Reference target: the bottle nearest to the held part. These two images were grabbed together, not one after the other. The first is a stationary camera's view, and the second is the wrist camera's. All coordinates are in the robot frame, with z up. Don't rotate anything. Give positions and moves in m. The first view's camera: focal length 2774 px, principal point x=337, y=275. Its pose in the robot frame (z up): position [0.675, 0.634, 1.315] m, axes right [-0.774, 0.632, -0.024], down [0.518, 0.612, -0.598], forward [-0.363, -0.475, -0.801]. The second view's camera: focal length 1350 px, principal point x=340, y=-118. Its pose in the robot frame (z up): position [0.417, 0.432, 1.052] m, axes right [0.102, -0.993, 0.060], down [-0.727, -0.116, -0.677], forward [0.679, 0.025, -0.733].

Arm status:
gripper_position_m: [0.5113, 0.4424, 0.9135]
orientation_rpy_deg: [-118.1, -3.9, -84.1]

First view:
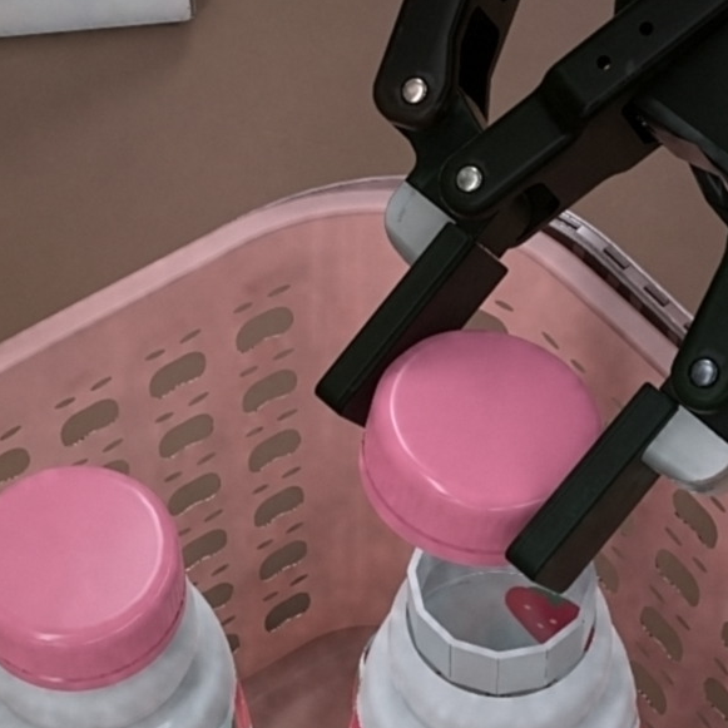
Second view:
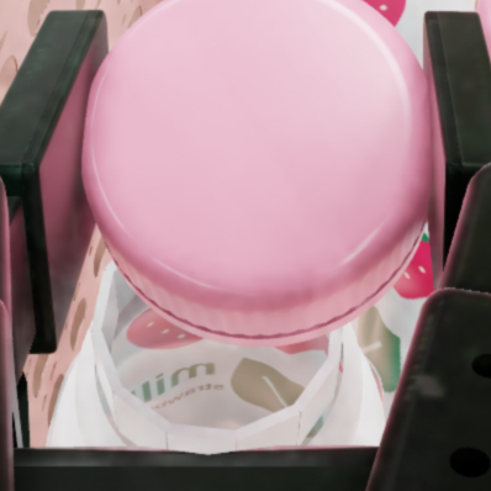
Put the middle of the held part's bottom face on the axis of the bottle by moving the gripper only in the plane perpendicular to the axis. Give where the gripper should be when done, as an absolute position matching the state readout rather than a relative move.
[0.5082, 0.4475, 0.9135]
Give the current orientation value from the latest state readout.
[-118.1, -3.9, -84.1]
